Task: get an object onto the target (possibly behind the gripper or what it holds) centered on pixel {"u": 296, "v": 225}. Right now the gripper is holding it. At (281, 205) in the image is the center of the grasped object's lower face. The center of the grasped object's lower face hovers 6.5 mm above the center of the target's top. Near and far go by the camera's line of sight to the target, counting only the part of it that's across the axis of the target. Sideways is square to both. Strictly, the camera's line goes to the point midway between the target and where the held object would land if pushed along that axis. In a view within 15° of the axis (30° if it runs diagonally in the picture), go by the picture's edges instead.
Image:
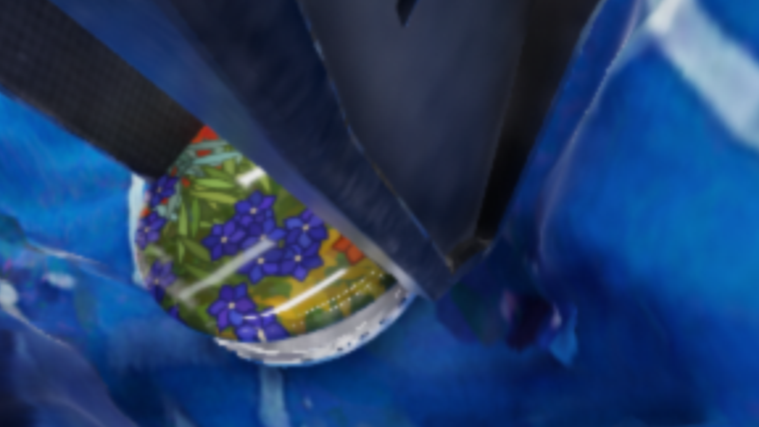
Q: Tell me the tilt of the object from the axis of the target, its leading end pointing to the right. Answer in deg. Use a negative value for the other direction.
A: -14
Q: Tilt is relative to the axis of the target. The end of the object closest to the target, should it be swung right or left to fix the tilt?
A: It should be swung right.
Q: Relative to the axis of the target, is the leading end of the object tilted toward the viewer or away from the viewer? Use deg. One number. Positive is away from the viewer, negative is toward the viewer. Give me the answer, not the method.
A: -5
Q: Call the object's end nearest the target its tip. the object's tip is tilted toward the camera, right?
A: yes
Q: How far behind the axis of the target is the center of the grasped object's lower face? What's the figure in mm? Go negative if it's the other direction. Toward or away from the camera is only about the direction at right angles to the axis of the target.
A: -1
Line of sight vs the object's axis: 45°
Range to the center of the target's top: 9.2 cm
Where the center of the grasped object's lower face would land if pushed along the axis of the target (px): (300, 225)
